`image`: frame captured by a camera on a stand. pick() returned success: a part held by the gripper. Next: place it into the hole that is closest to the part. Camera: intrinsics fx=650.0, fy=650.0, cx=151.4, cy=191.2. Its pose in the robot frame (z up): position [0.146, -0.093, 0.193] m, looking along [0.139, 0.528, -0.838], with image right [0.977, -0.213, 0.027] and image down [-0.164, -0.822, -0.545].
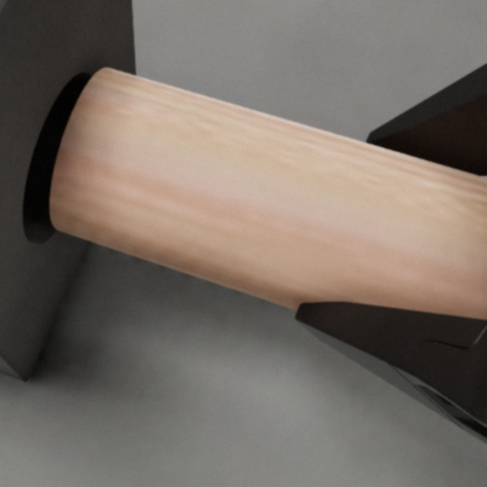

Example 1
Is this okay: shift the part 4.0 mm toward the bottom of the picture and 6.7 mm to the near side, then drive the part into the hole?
Yes. It's already straight, so go ahead.
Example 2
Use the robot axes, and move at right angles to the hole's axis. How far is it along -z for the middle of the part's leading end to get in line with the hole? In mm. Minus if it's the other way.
-3.4
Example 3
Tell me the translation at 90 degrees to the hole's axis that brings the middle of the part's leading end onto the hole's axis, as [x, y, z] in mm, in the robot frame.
[-3.7, -6.0, 3.4]
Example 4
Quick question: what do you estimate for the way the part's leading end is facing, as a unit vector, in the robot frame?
[-0.85, 0.52, 0.02]
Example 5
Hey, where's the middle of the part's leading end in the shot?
(84, 149)
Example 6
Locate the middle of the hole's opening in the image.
(63, 160)
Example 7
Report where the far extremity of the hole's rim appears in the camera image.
(86, 166)
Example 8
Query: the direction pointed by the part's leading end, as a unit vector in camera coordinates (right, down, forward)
[-0.94, -0.30, 0.15]
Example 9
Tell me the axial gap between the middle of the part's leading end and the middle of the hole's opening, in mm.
2.4 mm
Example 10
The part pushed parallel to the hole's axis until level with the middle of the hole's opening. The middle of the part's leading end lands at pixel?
(75, 147)
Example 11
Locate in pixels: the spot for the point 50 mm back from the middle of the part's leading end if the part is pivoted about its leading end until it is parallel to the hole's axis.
(273, 207)
